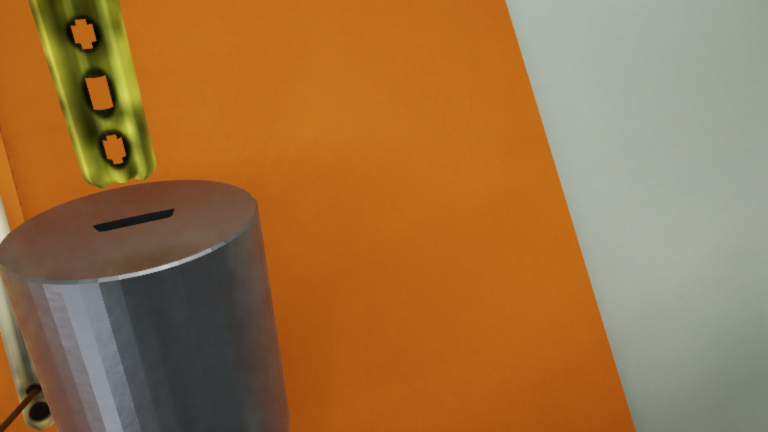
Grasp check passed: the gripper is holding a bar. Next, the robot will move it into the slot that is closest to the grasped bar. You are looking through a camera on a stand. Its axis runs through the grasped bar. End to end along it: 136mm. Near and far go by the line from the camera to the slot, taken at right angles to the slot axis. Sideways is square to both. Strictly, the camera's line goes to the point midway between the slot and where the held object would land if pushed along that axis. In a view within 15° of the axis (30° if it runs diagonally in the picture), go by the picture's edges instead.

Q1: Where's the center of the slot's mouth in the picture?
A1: (135,220)
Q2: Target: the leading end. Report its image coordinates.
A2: (123,181)
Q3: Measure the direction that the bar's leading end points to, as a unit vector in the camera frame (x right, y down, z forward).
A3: [0.00, 0.86, 0.51]
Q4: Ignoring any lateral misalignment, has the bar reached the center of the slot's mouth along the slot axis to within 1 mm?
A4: No
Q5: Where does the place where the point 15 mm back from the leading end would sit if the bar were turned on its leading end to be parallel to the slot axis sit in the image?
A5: (104,106)
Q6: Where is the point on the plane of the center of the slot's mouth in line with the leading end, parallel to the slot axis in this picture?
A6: (135,230)
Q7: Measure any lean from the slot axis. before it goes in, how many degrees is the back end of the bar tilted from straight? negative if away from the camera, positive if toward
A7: +7°
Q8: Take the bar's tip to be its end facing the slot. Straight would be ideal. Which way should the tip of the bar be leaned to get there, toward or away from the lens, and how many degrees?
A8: Toward the lens, 7°
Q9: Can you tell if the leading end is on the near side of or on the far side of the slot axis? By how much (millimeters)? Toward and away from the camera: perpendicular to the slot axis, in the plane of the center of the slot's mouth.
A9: 6 mm to the near side
